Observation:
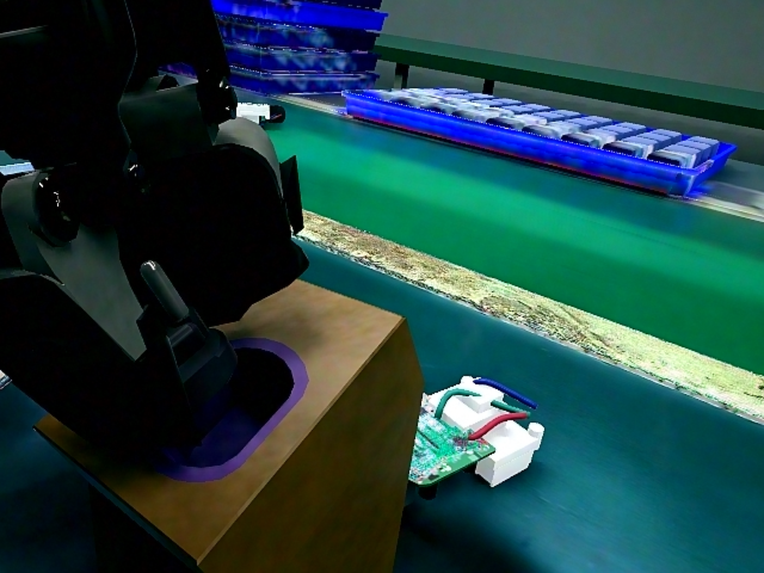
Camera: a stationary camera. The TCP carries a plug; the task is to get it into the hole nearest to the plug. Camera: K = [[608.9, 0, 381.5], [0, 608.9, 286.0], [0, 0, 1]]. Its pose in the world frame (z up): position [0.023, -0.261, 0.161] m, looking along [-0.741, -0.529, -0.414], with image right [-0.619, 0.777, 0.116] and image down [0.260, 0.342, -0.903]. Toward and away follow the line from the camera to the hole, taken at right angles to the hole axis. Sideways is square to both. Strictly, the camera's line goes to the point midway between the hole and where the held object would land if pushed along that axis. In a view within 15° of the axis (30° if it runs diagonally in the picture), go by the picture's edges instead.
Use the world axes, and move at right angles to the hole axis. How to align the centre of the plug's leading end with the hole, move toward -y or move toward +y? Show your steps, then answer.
Move to the right ≈ 6.2 mm, along [-0.86, 0.25, 0.44]
Move away from the viewer ≈ -7.1 mm, along [-0.26, -0.96, 0.04]
y: 6.2 × 0.25 + -7.1 × -0.96 = 8.4 mm
=> +y
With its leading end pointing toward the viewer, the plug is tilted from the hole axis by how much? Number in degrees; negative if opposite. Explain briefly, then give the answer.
If it were straight, the plug would be seen about 49° from end-on
It's seen about 62° from end-on
Its rear end leans 62 - 49 = 13° away from the viewer, so its leading end points toward the viewer
=> 13
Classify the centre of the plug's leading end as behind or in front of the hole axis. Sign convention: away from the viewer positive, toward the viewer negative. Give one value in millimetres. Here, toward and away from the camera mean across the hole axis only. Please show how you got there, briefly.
Leading end at [180, 390], hole at [224, 402]
Gap along the axis ≈ 3.8 mm
Pushed straight in, it lands at [187, 401]
Its miss has a component of 21.6 px away from the viewer
Scale that way ≈ 3.06 px/mm
Offset = 21.6 / 3.06 = 7.1 mm
=> 7.1
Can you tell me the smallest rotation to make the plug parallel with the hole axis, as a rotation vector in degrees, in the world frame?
[-12, 2, 6]
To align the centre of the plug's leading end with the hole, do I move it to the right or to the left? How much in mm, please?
Right, 6.2 mm
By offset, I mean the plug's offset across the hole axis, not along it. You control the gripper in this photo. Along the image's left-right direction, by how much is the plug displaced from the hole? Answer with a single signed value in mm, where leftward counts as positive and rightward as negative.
+6.2 mm
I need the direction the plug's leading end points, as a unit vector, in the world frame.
[-0.37, 0.30, -0.88]
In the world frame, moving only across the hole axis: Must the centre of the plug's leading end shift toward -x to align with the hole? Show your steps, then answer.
Move to the right ≈ 6.2 mm, along [-0.86, 0.25, 0.44]
Move away from the viewer ≈ -7.1 mm, along [-0.26, -0.96, 0.04]
x: 6.2 × -0.86 + -7.1 × -0.26 = -3.5 mm
=> Yes
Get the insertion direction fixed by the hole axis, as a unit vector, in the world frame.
[-0.43, 0.08, -0.90]
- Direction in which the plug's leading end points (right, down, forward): [0.36, 0.80, 0.48]
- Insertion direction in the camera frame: [0.22, 0.73, 0.65]
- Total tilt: 13°
